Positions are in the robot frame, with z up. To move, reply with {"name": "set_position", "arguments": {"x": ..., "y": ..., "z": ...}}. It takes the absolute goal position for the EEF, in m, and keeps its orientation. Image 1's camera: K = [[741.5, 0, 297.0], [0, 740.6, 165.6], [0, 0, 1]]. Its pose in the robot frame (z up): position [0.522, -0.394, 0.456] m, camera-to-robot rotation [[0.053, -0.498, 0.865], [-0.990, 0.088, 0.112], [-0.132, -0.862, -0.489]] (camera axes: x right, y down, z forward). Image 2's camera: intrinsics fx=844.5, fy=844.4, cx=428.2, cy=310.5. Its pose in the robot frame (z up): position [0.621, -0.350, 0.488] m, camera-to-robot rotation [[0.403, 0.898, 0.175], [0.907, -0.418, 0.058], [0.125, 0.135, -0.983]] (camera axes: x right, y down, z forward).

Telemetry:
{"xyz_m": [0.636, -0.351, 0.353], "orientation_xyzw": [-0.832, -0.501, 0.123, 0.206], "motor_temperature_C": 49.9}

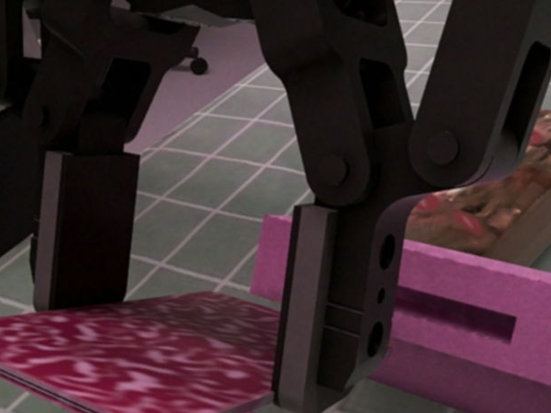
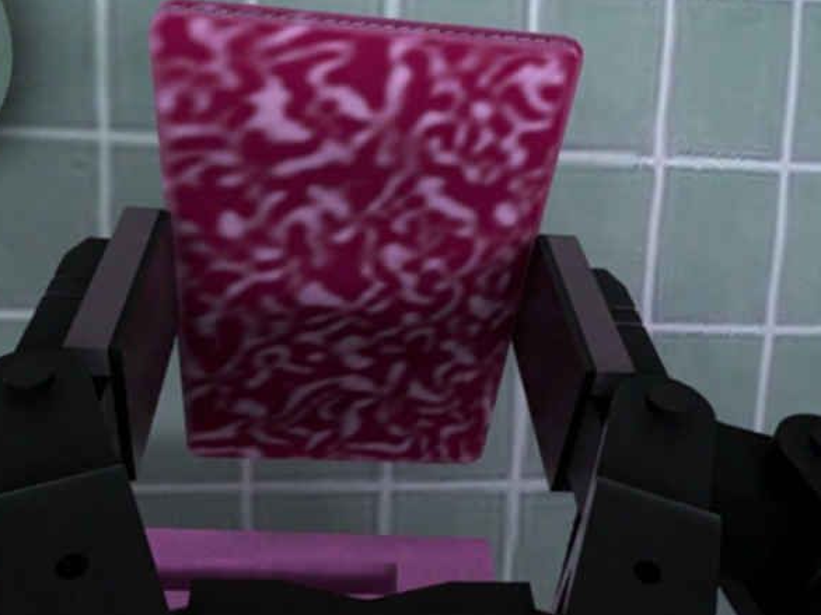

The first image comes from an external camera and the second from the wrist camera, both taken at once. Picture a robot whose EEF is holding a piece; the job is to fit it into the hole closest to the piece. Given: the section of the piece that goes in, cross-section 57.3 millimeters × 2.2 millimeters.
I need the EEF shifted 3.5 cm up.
{"name": "set_position", "arguments": {"x": 0.636, "y": -0.351, "z": 0.388}}
